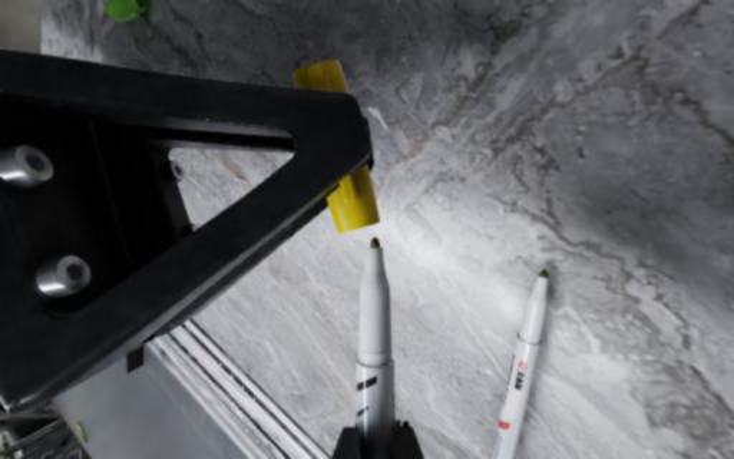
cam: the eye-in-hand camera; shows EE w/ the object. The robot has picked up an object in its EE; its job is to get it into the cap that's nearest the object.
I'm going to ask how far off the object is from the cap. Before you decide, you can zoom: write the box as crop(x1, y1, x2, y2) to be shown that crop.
crop(280, 190, 460, 370)
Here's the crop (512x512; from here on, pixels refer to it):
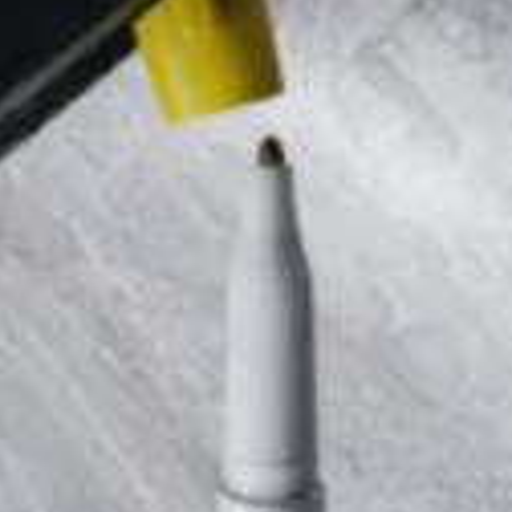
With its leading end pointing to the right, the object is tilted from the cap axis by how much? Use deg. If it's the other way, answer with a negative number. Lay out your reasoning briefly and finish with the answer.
Leading end at [270, 135]
30 mm back along its center line: [271, 458]
If it were straight, that would be at [352, 439]
The difference has a component of 81.9 px to the left
At about 10.64 px/mm, that's 81.9 / 10.64 = 7.7 mm
Its tail end leans asin(7.7 / 30) = 15° that way, so its leading end points to the right
=> 15
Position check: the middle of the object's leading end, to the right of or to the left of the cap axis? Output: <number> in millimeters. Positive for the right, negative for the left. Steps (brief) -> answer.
Leading end at [270, 135], cap at [226, 109]
Gap along the axis ≈ 3.7 mm
Pushed straight in, it lands at [260, 97]
Its miss has a component of 35.9 px to the right
Scale that way ≈ 11.04 px/mm
Offset = 35.9 / 11.04 = 3.3 mm
=> 3.3
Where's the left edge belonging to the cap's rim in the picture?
[173, 123]
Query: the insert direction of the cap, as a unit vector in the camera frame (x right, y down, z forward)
[-0.26, -0.96, -0.04]
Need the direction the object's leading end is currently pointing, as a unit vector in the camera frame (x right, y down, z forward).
[0.00, -1.00, 0.03]
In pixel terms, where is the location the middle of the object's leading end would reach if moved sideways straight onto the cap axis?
[236, 149]
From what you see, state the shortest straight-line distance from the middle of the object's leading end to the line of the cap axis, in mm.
6.7 mm
